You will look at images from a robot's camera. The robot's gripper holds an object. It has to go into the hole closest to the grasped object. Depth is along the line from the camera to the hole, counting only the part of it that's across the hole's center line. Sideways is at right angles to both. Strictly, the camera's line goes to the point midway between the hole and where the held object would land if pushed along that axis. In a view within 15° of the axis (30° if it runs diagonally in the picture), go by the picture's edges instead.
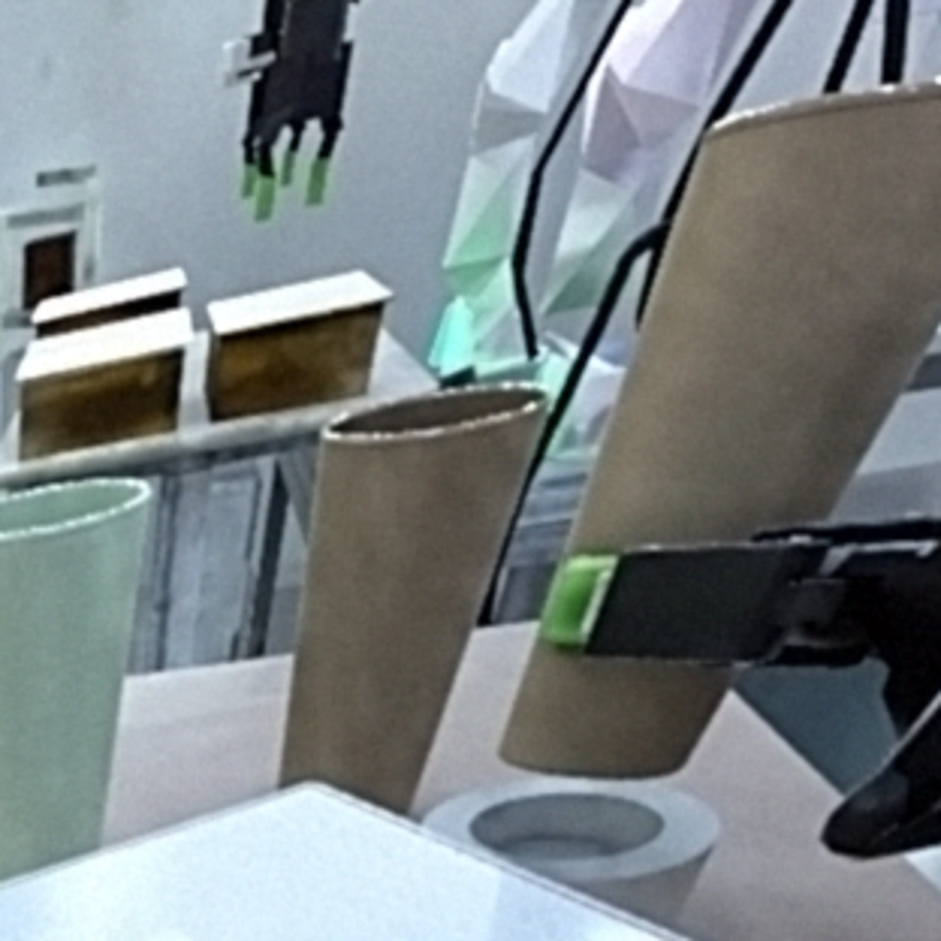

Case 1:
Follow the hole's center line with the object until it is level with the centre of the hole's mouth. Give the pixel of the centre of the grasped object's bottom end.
[561, 827]
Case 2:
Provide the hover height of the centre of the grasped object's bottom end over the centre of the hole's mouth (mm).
23.3
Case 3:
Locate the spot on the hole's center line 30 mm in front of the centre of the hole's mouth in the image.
[595, 741]
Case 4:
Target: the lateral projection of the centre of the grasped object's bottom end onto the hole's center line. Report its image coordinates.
[588, 761]
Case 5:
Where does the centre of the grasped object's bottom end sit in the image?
[585, 763]
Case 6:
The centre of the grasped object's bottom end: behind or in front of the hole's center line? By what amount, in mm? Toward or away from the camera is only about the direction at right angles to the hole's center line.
Unclear from this view: probably between 9.0 mm in front and 4.0 mm behind. I'd look again from closer, or from another side.
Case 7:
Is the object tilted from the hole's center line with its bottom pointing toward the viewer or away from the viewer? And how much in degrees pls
9° toward
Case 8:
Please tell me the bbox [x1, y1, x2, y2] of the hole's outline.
[468, 792, 664, 860]
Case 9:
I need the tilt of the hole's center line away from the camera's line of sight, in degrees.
70
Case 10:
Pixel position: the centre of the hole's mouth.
[563, 825]
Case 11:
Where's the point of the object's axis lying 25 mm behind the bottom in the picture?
[620, 686]
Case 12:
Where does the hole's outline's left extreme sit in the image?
[469, 822]
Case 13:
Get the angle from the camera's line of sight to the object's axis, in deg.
81
